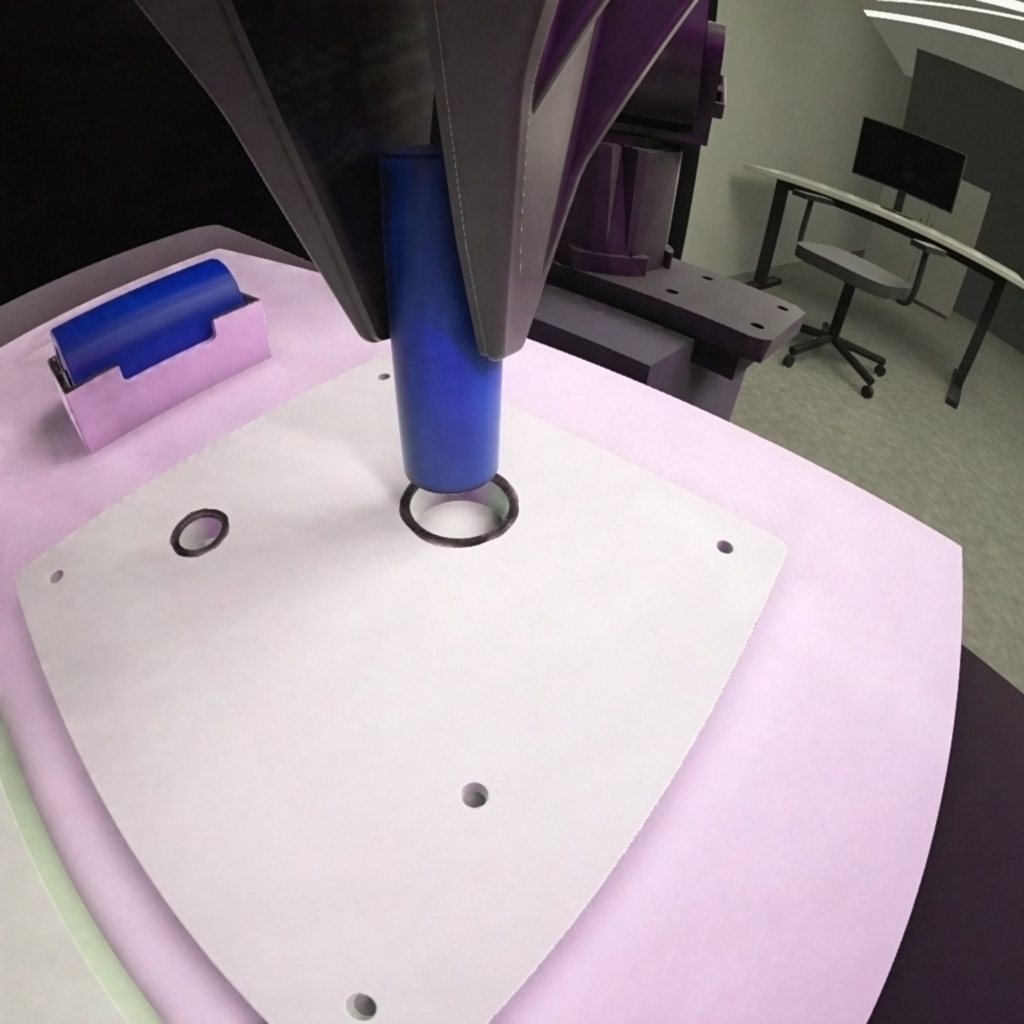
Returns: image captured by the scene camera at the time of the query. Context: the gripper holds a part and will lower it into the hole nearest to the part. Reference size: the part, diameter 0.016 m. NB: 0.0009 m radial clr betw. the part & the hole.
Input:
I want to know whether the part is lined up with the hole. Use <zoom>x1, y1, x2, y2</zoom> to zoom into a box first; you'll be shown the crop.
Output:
<zoom>220, 20, 770, 570</zoom>
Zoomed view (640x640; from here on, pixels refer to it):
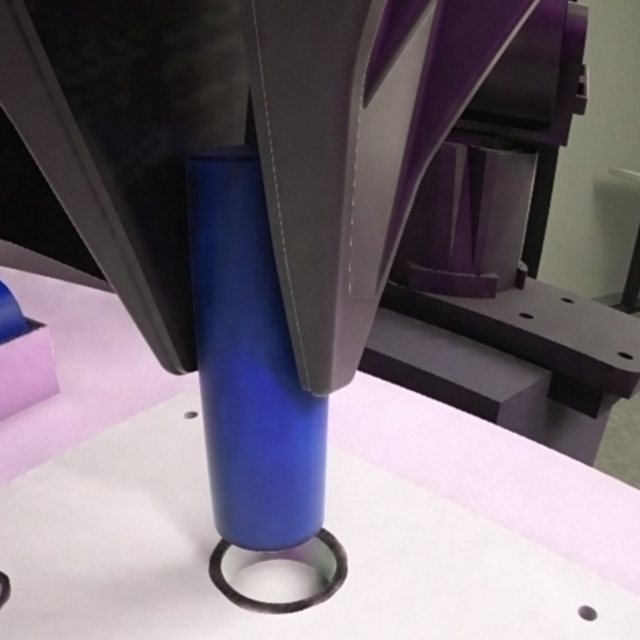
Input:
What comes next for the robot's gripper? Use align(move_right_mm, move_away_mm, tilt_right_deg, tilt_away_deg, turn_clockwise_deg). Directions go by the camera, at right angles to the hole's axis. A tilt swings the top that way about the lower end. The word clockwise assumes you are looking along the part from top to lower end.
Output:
align(1.3, 1.7, 1, 1, 0)
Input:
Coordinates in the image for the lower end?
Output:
(268, 517)
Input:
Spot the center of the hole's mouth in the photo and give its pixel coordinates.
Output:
(278, 561)
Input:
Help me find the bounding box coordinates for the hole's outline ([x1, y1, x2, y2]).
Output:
[220, 524, 336, 603]
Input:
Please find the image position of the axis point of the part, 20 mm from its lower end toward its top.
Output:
(264, 393)
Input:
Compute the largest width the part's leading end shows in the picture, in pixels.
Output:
111
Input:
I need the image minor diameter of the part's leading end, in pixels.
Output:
70
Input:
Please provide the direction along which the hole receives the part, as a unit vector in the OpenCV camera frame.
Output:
[-0.05, 0.73, 0.68]
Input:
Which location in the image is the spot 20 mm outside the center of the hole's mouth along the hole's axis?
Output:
(277, 452)
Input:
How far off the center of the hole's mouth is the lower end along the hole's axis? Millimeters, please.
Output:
10.1 mm
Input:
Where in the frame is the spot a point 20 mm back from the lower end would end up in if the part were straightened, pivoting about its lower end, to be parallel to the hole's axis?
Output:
(266, 391)
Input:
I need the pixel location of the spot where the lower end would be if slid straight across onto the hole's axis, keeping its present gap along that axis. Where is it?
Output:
(277, 510)
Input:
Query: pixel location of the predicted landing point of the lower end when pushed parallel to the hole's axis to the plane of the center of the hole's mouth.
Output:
(270, 568)
